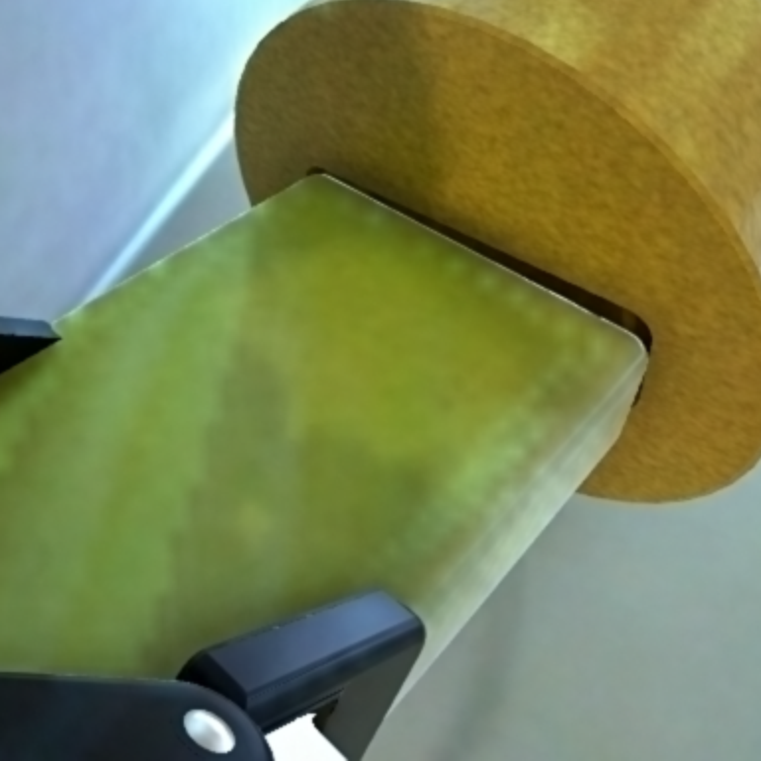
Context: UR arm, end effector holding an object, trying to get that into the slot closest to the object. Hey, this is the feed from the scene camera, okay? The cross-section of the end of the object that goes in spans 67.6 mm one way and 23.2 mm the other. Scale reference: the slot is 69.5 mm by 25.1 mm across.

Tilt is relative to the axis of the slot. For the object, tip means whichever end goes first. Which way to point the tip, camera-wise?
Toward the camera.
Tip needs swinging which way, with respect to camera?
Toward the camera.
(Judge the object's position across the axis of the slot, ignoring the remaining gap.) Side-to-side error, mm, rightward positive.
1.4 mm
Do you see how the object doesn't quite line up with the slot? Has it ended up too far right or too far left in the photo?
It's ended up too far right.
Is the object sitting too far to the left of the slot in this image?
No
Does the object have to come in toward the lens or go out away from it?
out
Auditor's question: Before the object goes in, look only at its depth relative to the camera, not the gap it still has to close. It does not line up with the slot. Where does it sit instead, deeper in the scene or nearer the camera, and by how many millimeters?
Nearer the camera, 2.9 mm
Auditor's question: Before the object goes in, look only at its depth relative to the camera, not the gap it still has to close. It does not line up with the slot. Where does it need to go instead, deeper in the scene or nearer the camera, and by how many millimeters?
Deeper in the scene, 2.9 mm
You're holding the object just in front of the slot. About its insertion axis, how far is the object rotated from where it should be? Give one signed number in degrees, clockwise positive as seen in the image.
+3°
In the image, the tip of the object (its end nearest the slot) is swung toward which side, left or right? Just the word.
right
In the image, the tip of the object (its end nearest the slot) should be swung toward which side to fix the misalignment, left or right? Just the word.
left
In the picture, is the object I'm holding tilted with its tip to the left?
No
